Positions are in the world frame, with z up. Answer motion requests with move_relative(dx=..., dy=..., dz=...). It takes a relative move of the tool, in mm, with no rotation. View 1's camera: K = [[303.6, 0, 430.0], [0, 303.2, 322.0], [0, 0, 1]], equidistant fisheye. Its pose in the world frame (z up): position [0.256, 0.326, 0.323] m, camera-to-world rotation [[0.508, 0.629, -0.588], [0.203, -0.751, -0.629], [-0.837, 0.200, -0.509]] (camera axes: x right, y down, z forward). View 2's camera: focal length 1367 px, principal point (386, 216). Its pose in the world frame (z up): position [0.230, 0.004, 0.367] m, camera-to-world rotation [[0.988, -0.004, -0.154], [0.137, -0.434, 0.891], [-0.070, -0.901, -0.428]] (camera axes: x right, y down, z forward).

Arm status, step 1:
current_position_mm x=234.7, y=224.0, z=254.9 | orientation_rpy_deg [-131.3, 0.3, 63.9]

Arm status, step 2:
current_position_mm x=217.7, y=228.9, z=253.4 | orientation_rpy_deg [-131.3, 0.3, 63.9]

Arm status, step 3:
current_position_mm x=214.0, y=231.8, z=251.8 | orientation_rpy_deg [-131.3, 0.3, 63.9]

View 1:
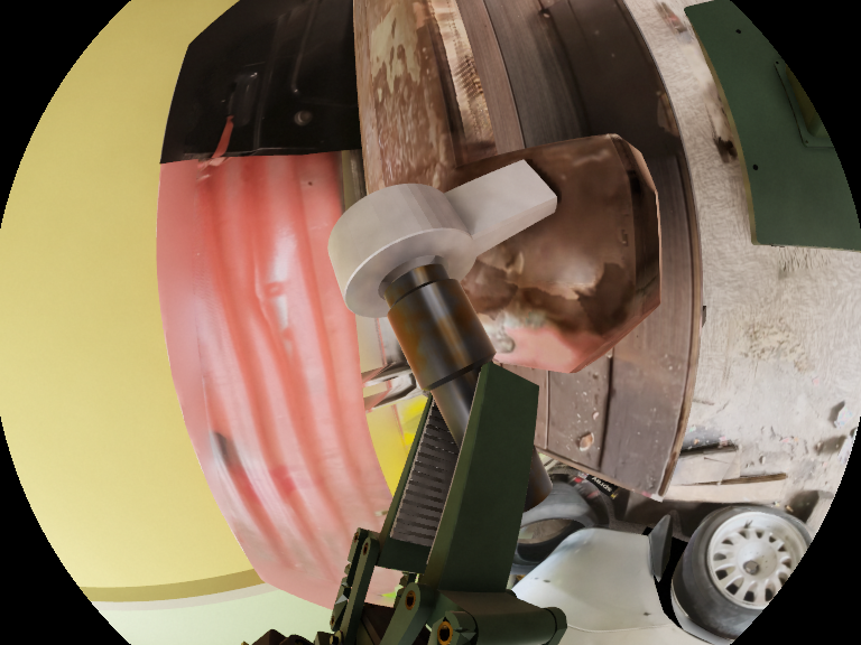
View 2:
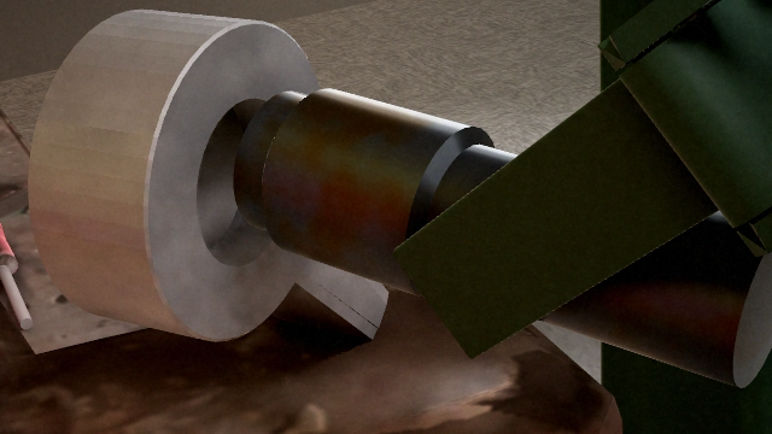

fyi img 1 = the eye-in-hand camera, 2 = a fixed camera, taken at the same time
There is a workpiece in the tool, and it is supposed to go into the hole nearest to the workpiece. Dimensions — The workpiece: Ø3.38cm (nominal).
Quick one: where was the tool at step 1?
x=234.7, y=224.0, z=254.9
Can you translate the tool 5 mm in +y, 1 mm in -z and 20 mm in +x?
move_relative(dx=20.0, dy=5.0, dz=-1.0)
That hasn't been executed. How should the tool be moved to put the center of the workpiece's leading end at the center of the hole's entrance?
move_relative(dx=-4.5, dy=-4.0, dz=-3.8)
